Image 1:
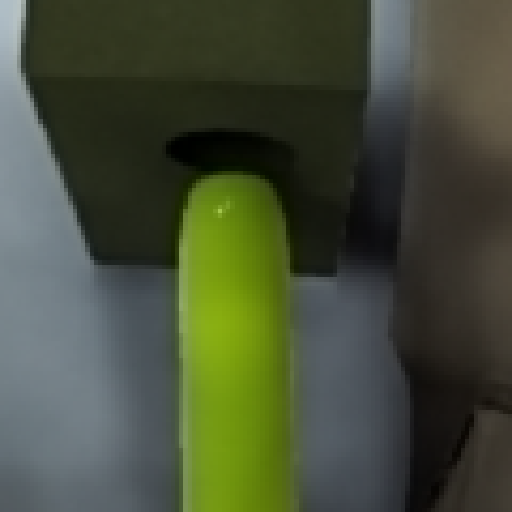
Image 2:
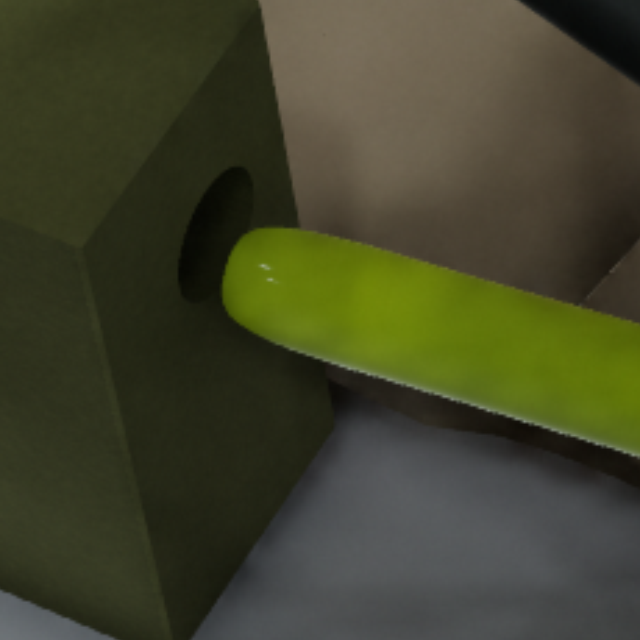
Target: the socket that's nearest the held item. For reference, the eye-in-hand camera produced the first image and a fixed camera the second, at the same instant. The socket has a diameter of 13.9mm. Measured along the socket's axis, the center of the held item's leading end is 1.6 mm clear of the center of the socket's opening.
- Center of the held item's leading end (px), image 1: x=232, y=181
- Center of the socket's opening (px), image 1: x=231, y=153
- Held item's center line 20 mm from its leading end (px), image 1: x=237, y=359
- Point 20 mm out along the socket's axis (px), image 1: x=221, y=334
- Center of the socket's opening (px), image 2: x=216, y=234
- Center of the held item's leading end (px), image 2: x=237, y=270
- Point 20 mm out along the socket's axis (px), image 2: x=398, y=305
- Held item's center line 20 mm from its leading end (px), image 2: x=426, y=326
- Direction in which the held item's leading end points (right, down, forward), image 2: [-0.88, -0.25, 0.40]
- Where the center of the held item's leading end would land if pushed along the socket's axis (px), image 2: x=222, y=265
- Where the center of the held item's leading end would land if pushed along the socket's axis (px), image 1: x=232, y=168

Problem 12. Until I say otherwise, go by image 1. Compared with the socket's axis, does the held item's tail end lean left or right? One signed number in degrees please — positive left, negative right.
-5

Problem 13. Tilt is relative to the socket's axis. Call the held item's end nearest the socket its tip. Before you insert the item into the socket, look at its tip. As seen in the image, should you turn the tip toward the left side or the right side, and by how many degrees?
The right side, 5 degrees

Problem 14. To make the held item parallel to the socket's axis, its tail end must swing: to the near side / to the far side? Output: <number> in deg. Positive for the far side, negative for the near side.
+1

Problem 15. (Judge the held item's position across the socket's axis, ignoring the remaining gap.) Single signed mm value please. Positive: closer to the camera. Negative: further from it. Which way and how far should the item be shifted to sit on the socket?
4.8

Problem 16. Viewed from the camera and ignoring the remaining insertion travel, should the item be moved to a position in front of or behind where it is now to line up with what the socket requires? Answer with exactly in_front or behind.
in_front

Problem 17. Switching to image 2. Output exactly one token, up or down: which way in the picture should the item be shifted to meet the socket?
up

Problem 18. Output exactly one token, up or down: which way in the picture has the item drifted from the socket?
down
